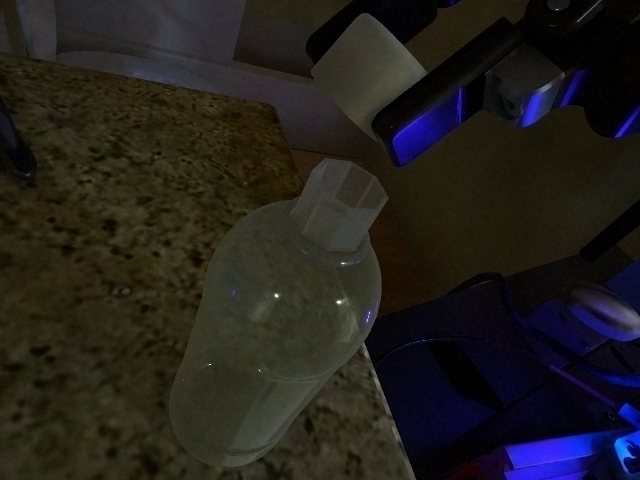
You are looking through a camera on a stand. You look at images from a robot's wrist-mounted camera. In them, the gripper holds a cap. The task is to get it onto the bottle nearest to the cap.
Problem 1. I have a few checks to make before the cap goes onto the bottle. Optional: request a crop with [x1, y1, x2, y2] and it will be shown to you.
[160, 0, 460, 300]
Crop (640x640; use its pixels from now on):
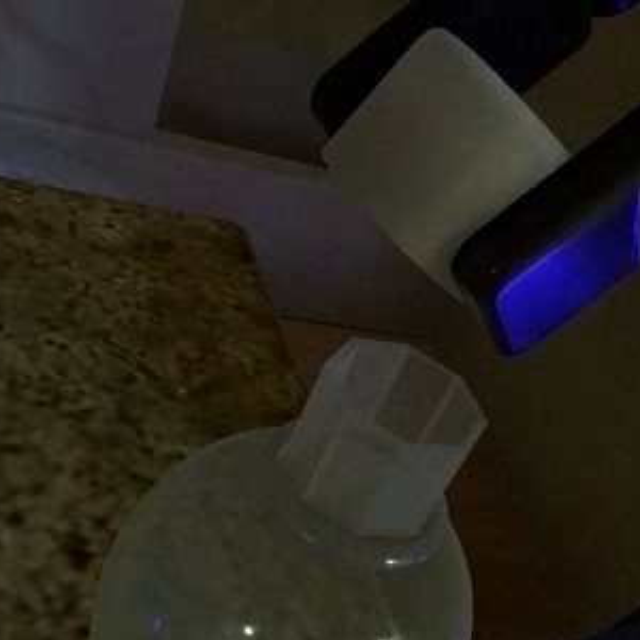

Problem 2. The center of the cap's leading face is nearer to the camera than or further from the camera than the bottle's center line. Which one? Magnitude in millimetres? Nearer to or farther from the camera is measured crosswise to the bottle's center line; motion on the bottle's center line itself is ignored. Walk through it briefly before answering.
Lower end at (403, 232), bottle at (408, 393)
Gap along the axis ≈ 14.1 mm
Pushed straight on, it lands at (360, 322)
Its miss has a component of 41.4 px further from the camera
Scale that way ≈ 4.01 px/mm
Offset = 41.4 / 4.01 = 10.3 mm
Answer: further, 10.3 mm

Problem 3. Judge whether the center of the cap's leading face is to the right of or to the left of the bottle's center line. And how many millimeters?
left, 9.9 mm

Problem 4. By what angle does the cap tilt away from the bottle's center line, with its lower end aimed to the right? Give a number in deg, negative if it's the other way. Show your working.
Lower end at (403, 232)
10 mm back along its center line: (461, 169)
If it were straight, that would be at (438, 158)
The difference has a component of 24.2 px to the right
At about 8.39 px/mm, that's 24.2 / 8.39 = 2.9 mm
Its tail end leans asin(2.9 / 10) = 17° that way, so its lower end points to the left
Answer: -17

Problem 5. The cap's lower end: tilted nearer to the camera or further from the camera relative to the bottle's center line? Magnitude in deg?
nearer, 18 deg

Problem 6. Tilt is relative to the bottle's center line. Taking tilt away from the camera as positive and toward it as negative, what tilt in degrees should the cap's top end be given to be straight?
-18°

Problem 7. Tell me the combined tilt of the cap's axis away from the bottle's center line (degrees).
24 deg
